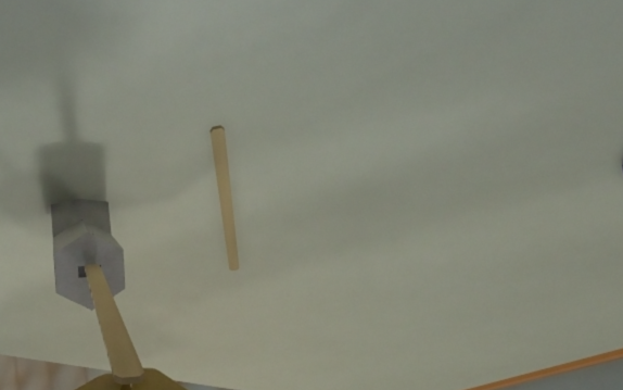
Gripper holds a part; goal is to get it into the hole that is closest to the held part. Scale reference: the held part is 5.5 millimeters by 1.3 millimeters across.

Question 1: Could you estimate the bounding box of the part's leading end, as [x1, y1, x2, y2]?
[85, 264, 98, 268]
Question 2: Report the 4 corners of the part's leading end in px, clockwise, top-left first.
[85, 264], [98, 264], [98, 267], [85, 268]
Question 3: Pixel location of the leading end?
[91, 266]
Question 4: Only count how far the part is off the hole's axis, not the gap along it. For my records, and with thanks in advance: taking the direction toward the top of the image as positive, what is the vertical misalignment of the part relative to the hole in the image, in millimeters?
+2.1 mm
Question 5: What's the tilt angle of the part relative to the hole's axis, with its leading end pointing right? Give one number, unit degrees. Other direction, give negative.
0
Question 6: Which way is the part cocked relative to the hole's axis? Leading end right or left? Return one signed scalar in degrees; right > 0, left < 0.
0
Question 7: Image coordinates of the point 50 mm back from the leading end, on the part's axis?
[100, 290]
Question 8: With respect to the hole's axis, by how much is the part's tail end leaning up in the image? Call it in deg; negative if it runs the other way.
0
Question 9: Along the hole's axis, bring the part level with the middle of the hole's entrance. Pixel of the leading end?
[91, 265]
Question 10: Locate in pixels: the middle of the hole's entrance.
[89, 271]
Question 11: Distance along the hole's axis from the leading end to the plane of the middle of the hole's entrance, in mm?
Can't tell exactly when looking along the axis: roughly 0 to 25 mm. A look from the side would settle it.
